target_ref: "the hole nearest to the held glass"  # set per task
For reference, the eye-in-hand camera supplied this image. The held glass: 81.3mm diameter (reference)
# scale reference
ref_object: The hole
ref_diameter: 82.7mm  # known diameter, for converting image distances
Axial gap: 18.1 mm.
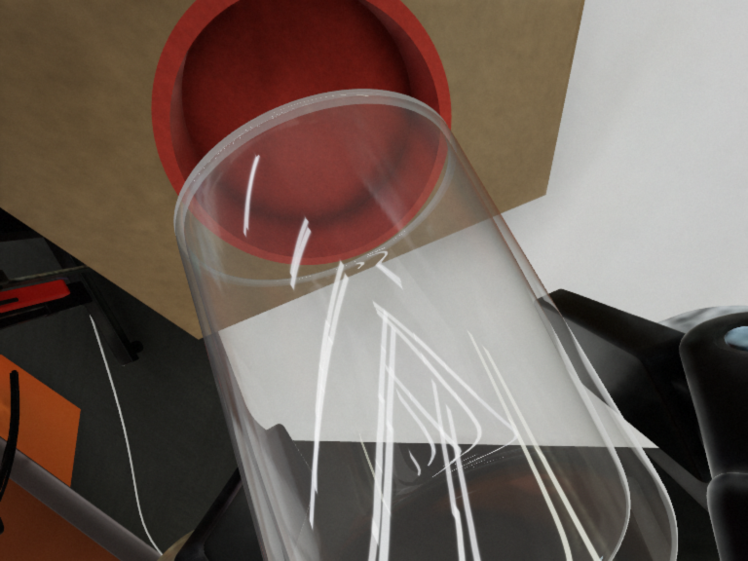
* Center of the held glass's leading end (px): (329, 215)
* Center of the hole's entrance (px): (321, 160)
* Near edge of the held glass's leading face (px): (289, 99)
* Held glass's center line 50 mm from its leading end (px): (398, 372)
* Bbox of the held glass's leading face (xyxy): [173, 86, 452, 281]
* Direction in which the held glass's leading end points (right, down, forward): [-0.39, -0.87, 0.30]
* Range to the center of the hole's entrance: 10.9 cm
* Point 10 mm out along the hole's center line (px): (327, 175)
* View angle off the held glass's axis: 58°
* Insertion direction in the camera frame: [-0.29, -0.70, 0.65]
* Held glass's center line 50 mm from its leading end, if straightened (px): (378, 356)
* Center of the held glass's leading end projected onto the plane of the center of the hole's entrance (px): (319, 185)
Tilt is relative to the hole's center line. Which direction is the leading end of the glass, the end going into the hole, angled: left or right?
left
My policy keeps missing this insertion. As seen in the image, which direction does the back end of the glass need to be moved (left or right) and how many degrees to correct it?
Left, 3 degrees
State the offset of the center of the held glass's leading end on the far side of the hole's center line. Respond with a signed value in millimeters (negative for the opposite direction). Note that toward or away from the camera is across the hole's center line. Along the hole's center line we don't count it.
8
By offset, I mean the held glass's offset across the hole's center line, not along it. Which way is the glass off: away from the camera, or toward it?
away
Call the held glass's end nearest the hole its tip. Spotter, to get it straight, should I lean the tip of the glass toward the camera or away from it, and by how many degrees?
Away from the camera, 23°
